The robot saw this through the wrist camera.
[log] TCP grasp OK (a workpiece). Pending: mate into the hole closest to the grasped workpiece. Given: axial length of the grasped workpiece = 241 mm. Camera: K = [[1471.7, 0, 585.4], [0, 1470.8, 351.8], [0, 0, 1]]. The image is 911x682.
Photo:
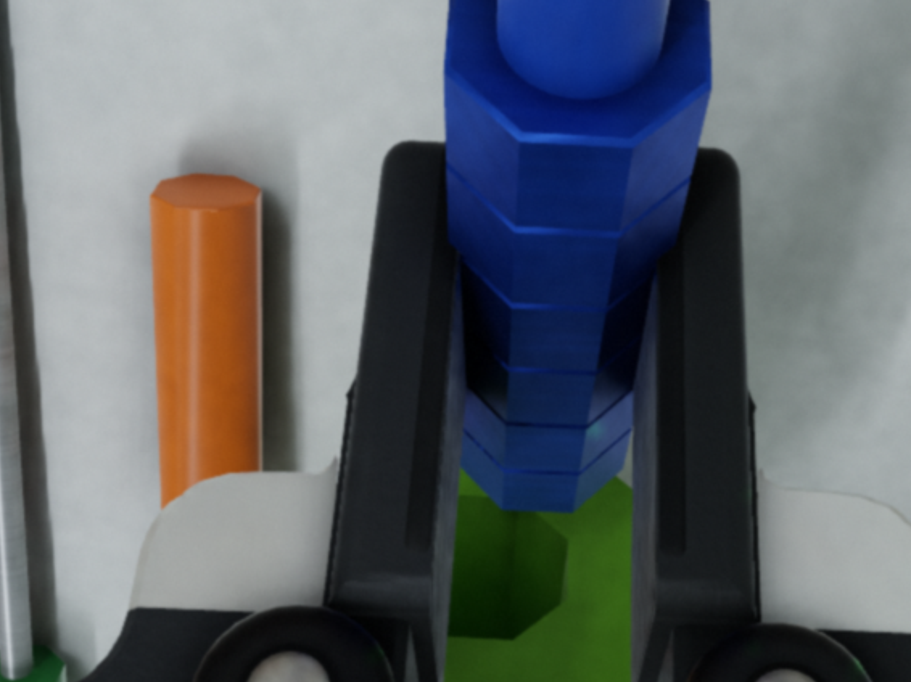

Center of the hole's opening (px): (479, 564)
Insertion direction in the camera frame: [-0.09, 0.72, 0.69]
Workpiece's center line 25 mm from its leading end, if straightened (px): (560, 235)
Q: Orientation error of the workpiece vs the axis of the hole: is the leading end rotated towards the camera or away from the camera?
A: Away
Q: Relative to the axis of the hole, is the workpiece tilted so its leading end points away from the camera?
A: Yes
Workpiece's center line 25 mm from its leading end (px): (552, 310)
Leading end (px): (540, 435)
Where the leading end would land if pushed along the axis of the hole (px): (526, 567)
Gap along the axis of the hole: 20.7 mm
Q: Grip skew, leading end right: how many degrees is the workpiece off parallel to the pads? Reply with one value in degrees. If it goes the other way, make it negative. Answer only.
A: -1
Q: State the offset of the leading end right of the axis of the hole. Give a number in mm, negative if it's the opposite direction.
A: 5.0
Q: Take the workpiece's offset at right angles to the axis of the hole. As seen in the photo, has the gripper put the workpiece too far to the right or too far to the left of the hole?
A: It has put it too far to the right.
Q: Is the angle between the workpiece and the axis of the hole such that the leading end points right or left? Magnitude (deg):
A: 1 deg right
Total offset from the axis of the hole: 5.0 mm
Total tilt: 19 deg
